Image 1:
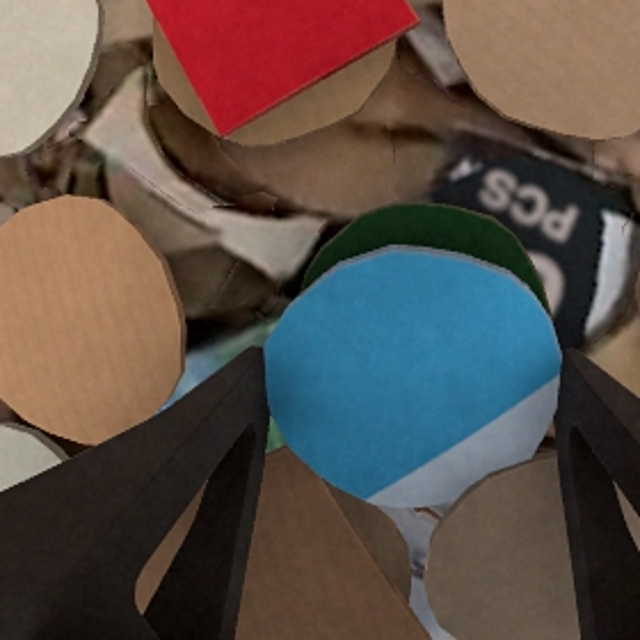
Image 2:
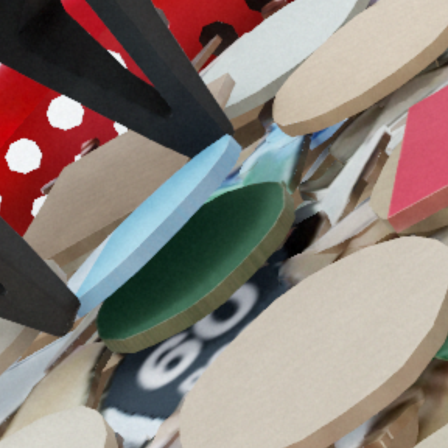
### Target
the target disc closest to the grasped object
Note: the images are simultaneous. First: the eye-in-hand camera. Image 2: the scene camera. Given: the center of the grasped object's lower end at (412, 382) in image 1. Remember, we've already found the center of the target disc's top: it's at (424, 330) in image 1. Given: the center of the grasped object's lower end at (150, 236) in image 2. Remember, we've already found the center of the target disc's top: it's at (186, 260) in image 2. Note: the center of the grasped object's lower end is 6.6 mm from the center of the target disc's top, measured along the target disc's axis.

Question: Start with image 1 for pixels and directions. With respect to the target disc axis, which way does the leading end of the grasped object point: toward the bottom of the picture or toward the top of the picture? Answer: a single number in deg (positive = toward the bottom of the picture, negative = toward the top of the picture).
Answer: -11
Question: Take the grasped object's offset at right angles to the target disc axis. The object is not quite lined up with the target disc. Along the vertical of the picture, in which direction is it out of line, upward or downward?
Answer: Downward
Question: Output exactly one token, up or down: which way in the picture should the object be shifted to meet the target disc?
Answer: up
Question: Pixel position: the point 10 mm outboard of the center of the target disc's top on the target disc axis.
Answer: (426, 339)
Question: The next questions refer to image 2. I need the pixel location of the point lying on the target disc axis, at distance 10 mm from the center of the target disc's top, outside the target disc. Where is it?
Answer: (158, 225)
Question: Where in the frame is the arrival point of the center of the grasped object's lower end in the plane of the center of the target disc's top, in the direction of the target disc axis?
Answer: (168, 258)
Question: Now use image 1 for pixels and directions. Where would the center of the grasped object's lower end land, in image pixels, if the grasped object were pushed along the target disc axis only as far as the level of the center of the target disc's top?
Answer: (412, 374)
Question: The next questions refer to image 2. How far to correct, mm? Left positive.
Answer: -2.8 mm
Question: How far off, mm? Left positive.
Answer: 2.8 mm
